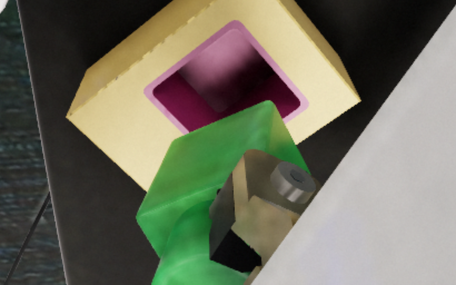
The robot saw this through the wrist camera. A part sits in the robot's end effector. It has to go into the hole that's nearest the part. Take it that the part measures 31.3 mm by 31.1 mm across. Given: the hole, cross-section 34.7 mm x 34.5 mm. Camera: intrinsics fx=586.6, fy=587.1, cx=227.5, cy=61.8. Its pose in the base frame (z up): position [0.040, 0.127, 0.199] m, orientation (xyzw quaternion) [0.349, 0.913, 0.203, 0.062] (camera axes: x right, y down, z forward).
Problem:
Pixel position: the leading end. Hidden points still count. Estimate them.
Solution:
(245, 166)
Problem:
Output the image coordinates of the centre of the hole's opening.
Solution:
(227, 98)
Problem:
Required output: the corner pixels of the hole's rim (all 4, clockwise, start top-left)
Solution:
(149, 91), (235, 25), (303, 104), (219, 163)
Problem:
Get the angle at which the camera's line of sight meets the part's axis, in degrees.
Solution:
30°
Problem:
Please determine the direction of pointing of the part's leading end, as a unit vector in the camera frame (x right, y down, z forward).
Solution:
[0.13, -0.32, 0.94]
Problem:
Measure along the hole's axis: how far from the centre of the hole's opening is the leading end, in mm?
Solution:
30.8 mm
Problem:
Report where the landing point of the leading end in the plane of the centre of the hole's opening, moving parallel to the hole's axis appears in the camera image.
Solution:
(240, 111)
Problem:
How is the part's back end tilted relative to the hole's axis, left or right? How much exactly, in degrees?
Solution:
Left, 9°
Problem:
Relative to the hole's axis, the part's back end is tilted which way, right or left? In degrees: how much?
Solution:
Left, 9°
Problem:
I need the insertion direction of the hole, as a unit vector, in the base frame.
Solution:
[0.00, 0.00, -1.00]
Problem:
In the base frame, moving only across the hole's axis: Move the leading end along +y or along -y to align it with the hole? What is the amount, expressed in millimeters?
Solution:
-y, 6.3 mm
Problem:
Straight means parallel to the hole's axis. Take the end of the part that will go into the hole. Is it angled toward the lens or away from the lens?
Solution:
Away from the lens
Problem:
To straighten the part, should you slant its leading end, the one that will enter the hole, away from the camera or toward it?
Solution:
toward
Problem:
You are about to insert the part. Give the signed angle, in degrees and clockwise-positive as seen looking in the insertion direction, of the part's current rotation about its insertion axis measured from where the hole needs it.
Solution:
+11°
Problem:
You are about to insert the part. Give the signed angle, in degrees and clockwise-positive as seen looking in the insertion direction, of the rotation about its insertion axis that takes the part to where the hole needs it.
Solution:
-11°
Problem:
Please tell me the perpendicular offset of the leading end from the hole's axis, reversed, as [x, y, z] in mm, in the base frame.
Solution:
[0.0, -6.3, 0.0]
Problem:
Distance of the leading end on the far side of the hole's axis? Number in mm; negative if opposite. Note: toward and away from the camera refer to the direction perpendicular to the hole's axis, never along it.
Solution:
5.0
